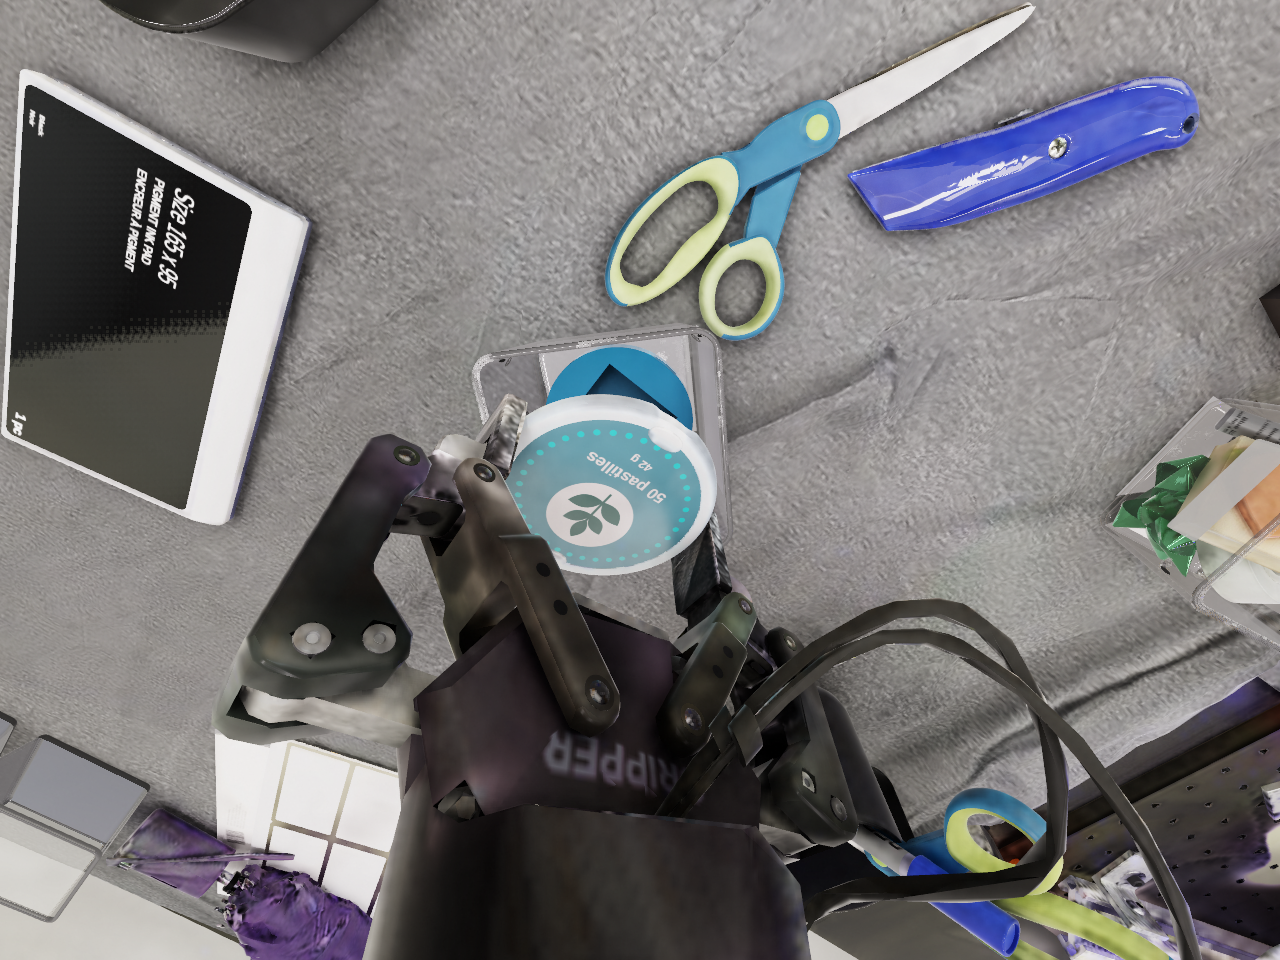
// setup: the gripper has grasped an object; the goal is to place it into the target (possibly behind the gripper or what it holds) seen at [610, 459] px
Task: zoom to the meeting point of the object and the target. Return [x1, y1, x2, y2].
[370, 210, 860, 700]
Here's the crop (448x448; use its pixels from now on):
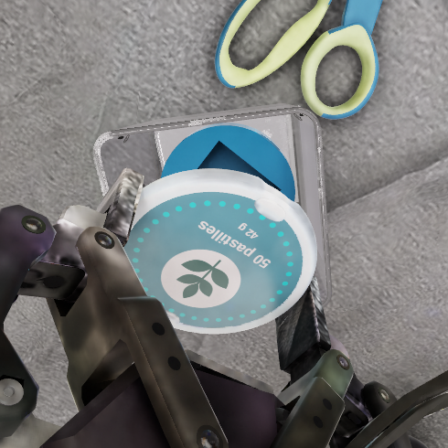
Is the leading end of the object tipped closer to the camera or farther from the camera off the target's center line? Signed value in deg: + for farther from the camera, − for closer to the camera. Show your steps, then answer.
Leading end at (213, 258)
10 mm back along its center line: (213, 276)
If it were straight, that would be at (211, 270)
The difference has a component of 5.9 px farther from the camera
At about 2.46 px/mm, that's 5.9 / 2.46 = 2.4 mm
Its tail end leans asin(2.4 / 10) = 14° that way, so its leading end points closer to the camera
Answer: -14
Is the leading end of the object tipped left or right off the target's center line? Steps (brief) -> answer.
Leading end at (213, 258)
10 mm back along its center line: (213, 276)
If it were straight, that would be at (211, 270)
The difference has a component of 3.6 px right
At about 2.77 px/mm, that's 3.6 / 2.77 = 1.3 mm
Its tail end leans asin(1.3 / 10) = 7° that way, so its leading end points left
Answer: Left
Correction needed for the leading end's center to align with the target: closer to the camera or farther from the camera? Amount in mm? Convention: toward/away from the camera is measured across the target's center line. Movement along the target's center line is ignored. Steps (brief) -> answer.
Leading end at (213, 258), target at (219, 228)
Gap along the axis ≈ 44.0 mm
Pushed straight in, it lands at (223, 218)
Its miss has a component of 10.8 px closer to the camera
Scale that way ≈ 2.01 px/mm
Offset = 10.8 / 2.01 = 5.4 mm
Answer: Farther, 5.4 mm
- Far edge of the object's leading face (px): (194, 326)
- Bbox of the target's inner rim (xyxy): [95, 110, 328, 324]
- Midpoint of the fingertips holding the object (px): (214, 232)
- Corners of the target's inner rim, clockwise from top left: (95, 138), (314, 110), (328, 307), (142, 324)
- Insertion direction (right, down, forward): [0.04, -0.40, 0.92]
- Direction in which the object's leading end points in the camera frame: [-0.03, -0.63, 0.78]
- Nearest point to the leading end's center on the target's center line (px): (209, 270)
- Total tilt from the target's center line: 16°
